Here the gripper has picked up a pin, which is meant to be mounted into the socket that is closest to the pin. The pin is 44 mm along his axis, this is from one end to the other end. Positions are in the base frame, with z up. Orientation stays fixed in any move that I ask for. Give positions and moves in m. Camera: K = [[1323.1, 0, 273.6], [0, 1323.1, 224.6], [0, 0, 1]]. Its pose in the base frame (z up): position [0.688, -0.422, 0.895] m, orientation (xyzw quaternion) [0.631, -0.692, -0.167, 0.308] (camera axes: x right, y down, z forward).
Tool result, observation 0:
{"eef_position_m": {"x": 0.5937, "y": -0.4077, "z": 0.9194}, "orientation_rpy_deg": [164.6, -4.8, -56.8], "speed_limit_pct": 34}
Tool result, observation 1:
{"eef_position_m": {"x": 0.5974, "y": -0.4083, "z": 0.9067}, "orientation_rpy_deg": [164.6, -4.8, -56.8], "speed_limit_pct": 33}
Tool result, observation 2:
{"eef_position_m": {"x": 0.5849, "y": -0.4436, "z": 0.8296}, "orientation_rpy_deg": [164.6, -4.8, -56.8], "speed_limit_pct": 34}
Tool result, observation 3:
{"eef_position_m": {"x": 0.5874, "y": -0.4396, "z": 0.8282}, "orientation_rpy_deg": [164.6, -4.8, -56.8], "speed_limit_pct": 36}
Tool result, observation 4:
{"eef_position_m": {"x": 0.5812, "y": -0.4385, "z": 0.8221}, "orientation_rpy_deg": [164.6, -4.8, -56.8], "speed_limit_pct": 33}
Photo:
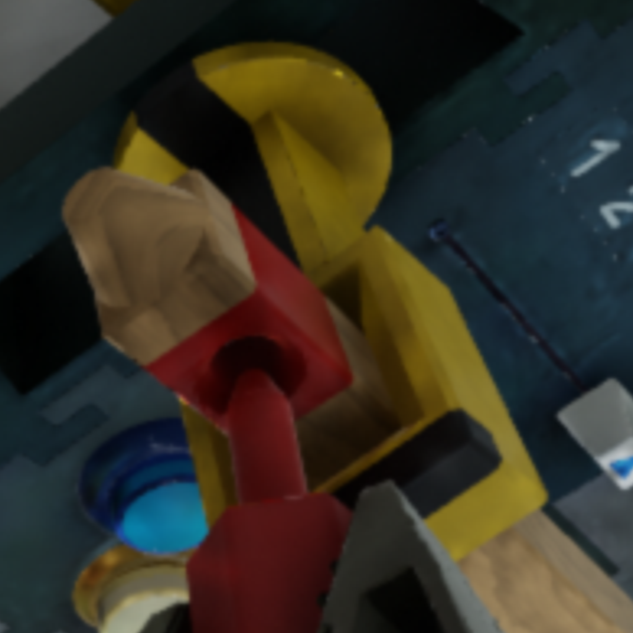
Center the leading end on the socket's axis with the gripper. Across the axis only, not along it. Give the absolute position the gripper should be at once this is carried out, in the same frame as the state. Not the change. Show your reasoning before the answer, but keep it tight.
Now at {"x": 0.5812, "y": -0.4385, "z": 0.8221}
Move by {"x": -0.0021, "y": -0.0003, "z": 0.0000}
x: 0.5812 - 0.0021 = 0.5791
y: -0.4385 - 0.0003 = -0.4388
z: 0.8221 + 0.0000 = 0.8221
Final answer: {"x": 0.5791, "y": -0.4388, "z": 0.8221}

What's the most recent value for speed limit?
33%

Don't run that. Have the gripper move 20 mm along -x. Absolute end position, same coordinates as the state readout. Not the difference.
{"x": 0.5612, "y": -0.4385, "z": 0.8221}
